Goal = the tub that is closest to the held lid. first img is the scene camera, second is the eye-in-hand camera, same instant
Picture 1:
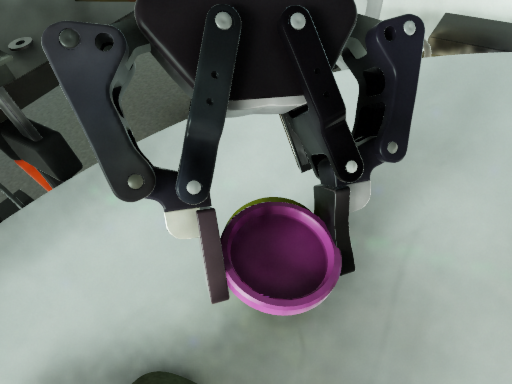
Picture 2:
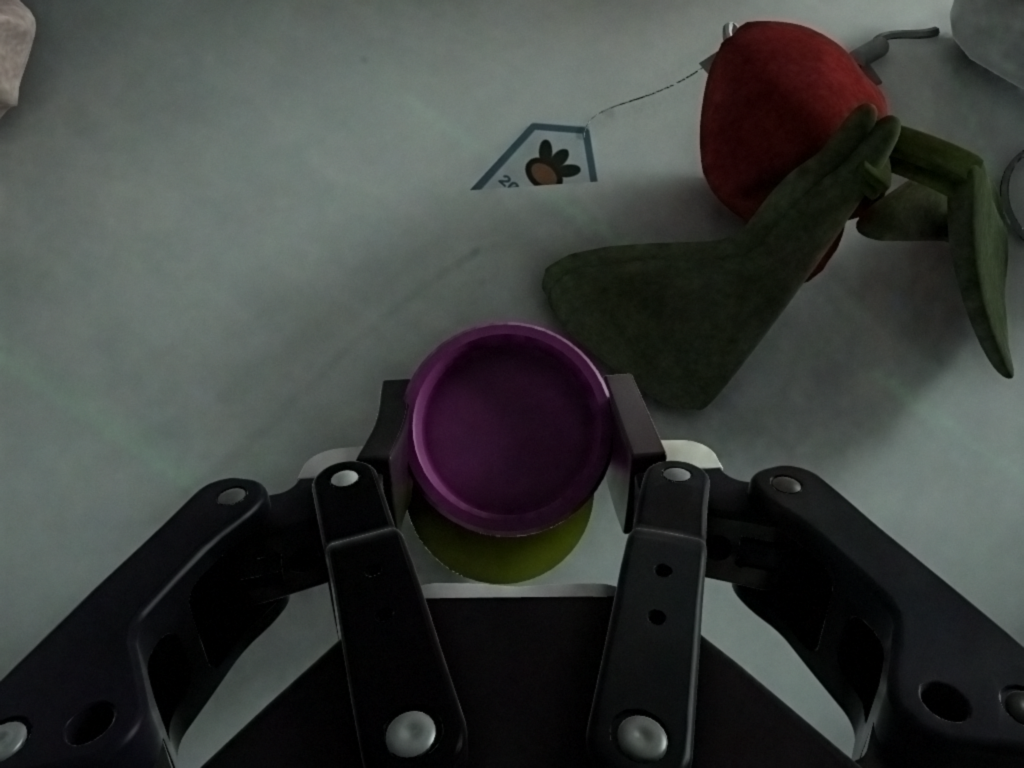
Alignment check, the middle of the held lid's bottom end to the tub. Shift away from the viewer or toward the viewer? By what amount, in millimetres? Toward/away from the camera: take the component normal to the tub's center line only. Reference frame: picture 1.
12.1 mm away
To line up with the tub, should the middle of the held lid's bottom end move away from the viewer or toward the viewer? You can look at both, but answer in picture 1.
Away
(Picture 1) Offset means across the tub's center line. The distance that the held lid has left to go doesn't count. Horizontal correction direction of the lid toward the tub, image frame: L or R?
L
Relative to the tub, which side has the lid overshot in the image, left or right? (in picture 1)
Right
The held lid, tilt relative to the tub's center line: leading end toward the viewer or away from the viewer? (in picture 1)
Toward
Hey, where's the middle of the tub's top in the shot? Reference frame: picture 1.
[272, 237]
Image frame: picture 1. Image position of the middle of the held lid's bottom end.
[278, 255]
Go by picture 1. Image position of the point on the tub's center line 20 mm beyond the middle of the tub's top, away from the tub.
[270, 212]
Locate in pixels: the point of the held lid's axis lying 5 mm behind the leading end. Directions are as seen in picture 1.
[280, 249]
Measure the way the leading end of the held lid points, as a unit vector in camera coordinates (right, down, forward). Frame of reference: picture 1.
[-0.08, 0.66, 0.75]
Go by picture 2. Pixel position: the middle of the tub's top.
[501, 483]
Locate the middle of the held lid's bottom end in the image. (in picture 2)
[507, 429]
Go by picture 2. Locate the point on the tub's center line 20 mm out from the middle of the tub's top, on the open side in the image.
[517, 472]
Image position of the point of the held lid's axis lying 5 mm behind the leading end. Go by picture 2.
[508, 424]
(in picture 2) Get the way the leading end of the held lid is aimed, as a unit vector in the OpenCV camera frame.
[-0.02, 0.25, 0.97]
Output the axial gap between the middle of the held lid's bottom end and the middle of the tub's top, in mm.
5.2
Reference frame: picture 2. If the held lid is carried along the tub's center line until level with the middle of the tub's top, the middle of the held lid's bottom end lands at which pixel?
[504, 433]
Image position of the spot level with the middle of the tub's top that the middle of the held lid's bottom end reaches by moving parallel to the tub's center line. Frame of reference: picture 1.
[278, 261]
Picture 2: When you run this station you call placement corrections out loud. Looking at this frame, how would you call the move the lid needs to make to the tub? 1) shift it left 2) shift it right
1
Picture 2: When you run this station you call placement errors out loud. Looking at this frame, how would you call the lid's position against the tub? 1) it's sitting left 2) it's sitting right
2
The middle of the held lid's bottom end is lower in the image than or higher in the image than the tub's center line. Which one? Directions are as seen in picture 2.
Higher
